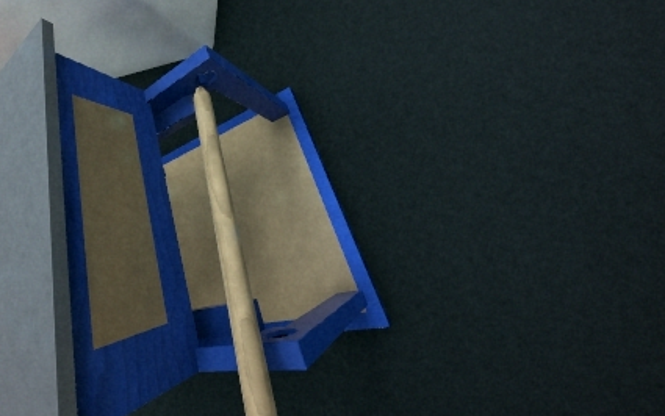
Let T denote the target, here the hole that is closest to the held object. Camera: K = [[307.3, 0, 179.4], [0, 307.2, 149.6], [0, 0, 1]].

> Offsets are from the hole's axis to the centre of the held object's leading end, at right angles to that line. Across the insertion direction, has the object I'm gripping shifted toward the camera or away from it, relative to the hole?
It has shifted away from the camera.
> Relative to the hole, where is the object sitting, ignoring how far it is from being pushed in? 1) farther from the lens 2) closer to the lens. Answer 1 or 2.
1
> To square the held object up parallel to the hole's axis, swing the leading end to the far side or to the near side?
Near side
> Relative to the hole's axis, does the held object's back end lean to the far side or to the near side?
Near side
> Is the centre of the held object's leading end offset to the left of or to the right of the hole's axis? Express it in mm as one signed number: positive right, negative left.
-4
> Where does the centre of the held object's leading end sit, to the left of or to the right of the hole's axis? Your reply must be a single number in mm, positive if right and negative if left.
-4
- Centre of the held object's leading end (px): (200,88)
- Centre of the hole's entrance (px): (205,78)
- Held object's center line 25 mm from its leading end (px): (207,127)
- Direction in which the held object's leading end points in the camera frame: [-0.10, -0.83, 0.55]
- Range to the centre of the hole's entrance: 15.8 cm
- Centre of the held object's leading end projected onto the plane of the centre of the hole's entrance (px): (198,83)
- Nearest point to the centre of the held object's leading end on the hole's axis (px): (207,83)
